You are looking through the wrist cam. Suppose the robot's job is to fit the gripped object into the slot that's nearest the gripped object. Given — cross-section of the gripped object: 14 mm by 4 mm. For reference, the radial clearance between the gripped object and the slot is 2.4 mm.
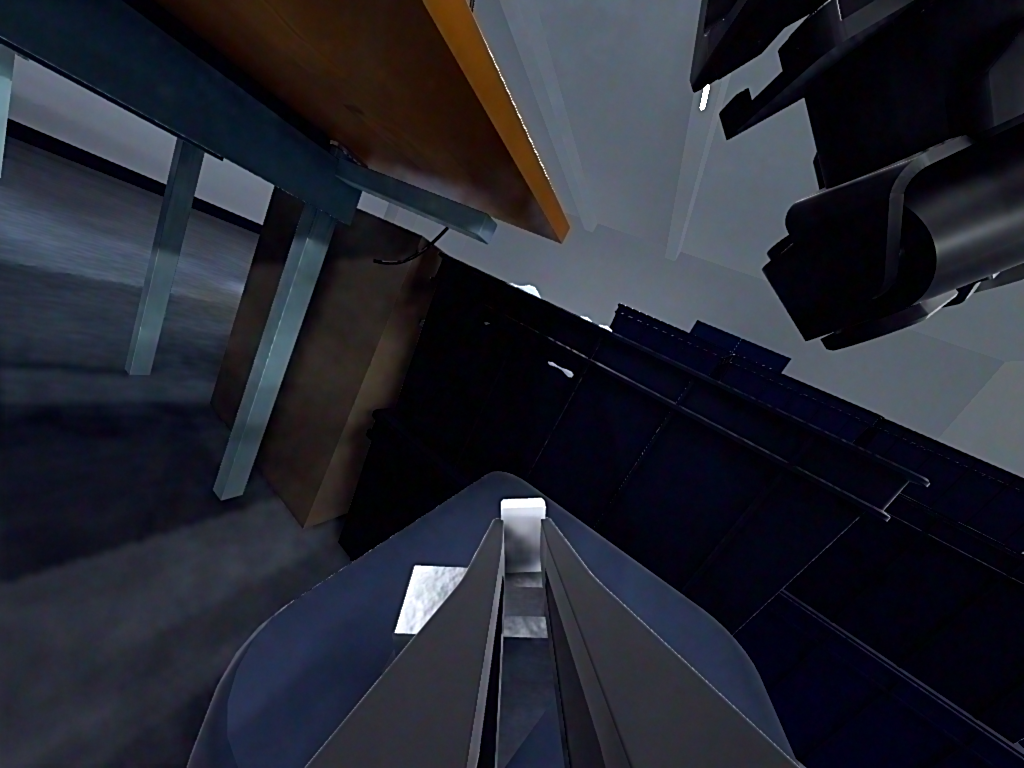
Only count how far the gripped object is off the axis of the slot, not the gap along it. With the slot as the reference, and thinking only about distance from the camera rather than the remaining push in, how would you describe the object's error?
Further from the camera than the target
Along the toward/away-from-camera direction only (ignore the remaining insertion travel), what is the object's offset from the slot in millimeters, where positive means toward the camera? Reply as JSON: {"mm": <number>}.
{"mm": -9.6}
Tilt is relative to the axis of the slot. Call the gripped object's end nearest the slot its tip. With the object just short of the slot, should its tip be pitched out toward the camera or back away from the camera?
Back away from the camera
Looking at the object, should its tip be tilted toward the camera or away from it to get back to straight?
away
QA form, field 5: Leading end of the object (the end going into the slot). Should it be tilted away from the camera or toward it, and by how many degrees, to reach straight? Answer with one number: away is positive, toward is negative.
4°
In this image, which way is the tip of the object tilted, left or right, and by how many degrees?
Right, 6 degrees
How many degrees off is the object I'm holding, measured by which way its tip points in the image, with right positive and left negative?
6°
